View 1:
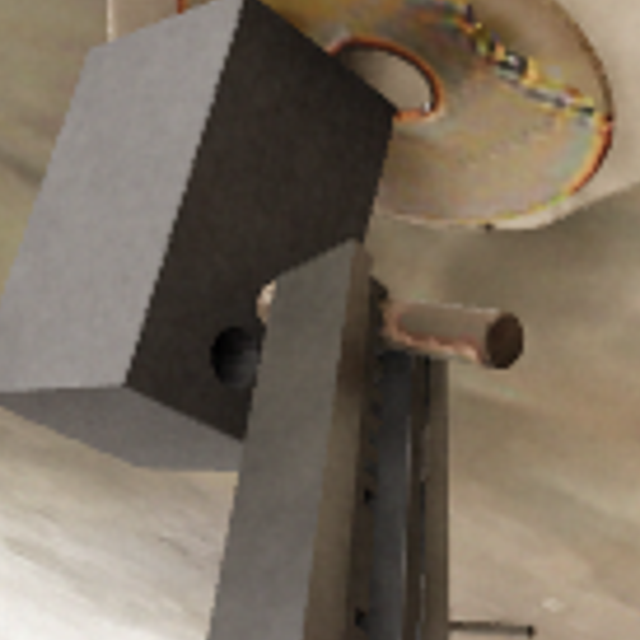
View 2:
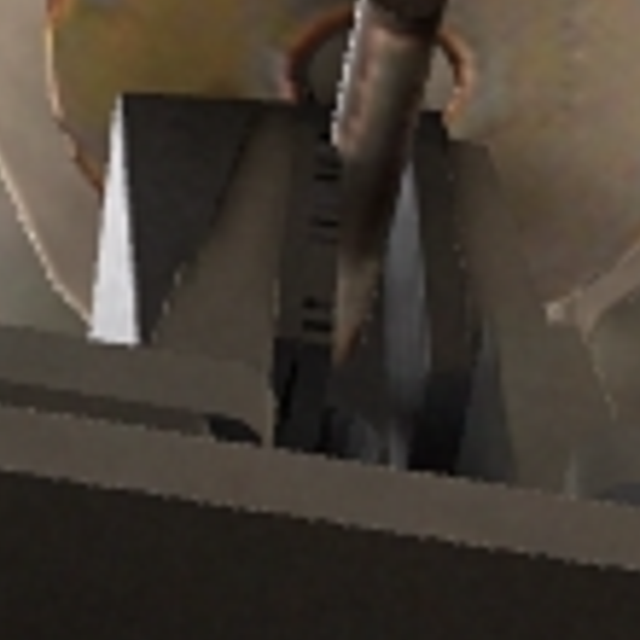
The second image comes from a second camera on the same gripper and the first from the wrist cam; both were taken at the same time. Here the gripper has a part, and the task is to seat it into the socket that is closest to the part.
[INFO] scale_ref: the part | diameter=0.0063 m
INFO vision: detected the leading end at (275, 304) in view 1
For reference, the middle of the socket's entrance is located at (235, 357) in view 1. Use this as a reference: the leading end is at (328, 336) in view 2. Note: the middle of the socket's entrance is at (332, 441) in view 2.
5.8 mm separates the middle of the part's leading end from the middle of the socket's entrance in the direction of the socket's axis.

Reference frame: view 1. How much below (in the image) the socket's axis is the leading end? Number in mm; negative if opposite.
-6.7
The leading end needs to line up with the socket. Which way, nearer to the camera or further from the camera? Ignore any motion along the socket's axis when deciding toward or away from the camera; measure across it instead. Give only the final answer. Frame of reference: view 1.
Nearer
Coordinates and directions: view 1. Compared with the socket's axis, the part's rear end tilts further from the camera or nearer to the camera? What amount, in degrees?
7.4 degrees nearer
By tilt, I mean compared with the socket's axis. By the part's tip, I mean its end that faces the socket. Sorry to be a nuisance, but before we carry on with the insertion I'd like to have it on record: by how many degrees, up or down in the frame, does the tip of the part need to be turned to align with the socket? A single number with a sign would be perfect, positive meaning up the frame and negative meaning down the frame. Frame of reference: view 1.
-9.3°
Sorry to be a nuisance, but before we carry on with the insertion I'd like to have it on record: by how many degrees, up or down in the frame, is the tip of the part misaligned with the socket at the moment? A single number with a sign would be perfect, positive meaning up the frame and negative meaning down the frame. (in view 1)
+9.3°
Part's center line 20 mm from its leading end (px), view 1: (369, 319)
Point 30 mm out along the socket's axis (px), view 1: (396, 345)
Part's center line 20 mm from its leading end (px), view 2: (360, 191)
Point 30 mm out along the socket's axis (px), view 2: (389, 173)
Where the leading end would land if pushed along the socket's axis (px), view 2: (318, 383)
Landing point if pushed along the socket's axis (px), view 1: (247, 308)
